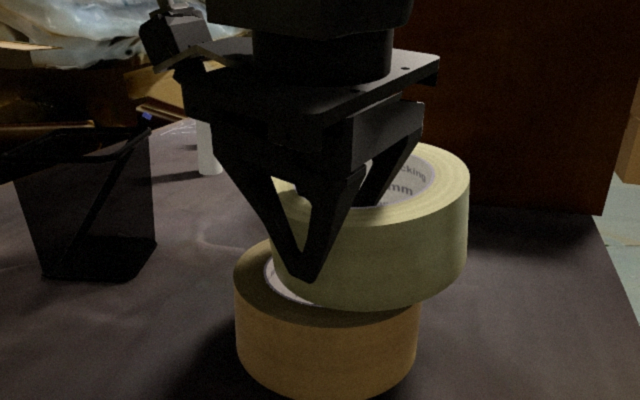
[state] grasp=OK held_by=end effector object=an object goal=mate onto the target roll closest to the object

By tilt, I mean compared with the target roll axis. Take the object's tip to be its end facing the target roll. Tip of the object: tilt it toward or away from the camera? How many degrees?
Toward, 5°
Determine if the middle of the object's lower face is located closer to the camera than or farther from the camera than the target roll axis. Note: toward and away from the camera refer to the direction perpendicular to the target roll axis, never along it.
Farther
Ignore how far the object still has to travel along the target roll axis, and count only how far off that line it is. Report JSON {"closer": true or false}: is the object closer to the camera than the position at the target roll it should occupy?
{"closer": false}
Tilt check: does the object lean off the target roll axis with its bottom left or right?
Right
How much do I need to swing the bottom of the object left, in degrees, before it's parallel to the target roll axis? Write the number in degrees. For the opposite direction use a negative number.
7
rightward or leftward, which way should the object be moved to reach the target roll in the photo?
leftward
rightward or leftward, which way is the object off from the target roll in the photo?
rightward
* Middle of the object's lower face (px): (367, 249)
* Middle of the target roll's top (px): (328, 269)
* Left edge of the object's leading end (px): (274, 252)
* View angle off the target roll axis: 60°
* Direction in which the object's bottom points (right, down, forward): [0.10, 0.89, 0.45]
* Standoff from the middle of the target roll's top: 12.8 mm
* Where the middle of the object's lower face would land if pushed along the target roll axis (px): (366, 268)
